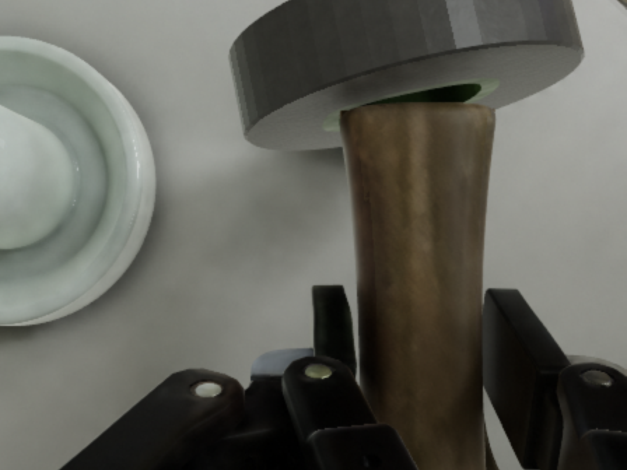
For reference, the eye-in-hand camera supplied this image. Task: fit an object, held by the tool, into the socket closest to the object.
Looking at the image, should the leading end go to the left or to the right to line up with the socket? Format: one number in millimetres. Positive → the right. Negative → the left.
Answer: -1.5
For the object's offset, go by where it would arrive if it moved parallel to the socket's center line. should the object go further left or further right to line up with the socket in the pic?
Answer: further left
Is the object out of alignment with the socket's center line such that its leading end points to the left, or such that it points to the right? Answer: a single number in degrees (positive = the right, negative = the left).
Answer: 11
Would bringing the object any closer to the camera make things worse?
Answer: Yes
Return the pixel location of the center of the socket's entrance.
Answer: (408, 106)
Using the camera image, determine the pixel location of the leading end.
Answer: (415, 110)
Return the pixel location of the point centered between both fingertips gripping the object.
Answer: (409, 325)
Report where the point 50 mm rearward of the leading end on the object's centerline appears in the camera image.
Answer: (421, 337)
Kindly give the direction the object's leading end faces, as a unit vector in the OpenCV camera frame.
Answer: [-0.02, -1.00, 0.04]
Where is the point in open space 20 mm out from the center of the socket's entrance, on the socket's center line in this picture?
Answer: (425, 184)
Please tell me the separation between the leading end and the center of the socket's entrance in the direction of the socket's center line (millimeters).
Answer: 5.7 mm
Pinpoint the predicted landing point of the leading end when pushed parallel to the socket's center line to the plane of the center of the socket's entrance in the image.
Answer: (410, 86)
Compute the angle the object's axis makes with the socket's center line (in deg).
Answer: 11 degrees
